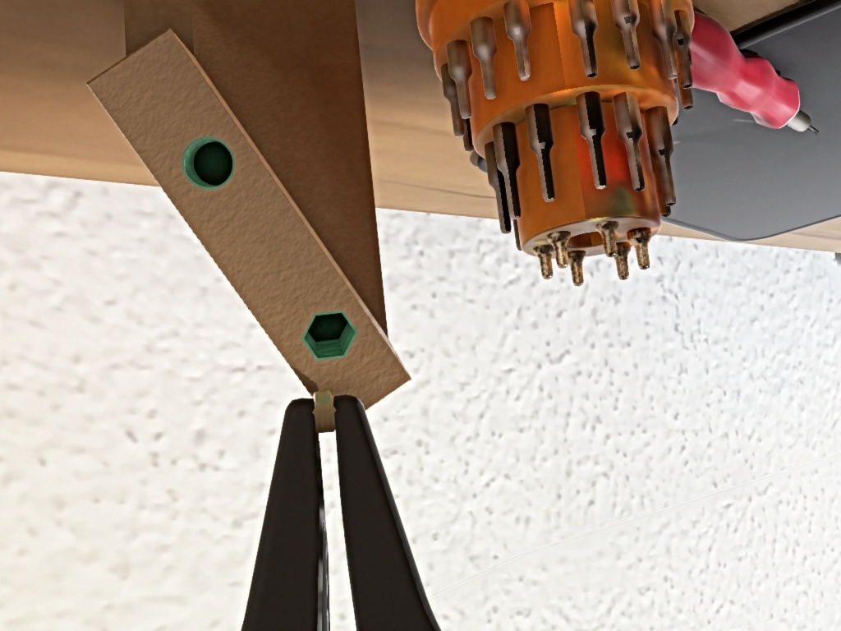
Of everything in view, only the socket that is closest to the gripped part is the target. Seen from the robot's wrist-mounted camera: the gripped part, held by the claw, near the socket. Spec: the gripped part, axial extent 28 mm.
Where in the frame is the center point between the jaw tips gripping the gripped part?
(325, 411)
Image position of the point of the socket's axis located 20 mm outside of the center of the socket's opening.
(336, 361)
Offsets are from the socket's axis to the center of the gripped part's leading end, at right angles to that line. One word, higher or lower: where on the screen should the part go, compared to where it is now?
higher
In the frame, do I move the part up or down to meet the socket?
up
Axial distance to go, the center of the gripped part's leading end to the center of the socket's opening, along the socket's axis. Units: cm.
Can't tell exactly when looking along the axis: about 0 to 0.8 cm. A side view would settle it.
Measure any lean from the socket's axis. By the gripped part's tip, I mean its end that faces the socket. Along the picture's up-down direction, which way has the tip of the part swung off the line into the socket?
Downward
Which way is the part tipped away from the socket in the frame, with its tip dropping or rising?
dropping
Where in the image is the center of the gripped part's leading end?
(322, 395)
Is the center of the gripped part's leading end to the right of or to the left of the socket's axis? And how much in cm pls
Left, 0.1 cm
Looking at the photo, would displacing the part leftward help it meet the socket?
No
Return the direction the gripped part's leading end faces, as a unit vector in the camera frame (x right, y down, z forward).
[-0.12, -0.02, 0.99]
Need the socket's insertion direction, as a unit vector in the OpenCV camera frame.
[-0.14, -0.15, 0.98]
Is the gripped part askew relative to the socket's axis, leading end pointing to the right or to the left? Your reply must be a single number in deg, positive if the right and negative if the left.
1
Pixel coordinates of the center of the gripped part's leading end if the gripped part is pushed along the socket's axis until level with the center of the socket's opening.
(321, 394)
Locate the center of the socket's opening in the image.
(329, 335)
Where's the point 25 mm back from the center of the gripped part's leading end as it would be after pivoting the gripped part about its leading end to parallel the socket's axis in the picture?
(328, 440)
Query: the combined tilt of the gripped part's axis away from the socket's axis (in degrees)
8°
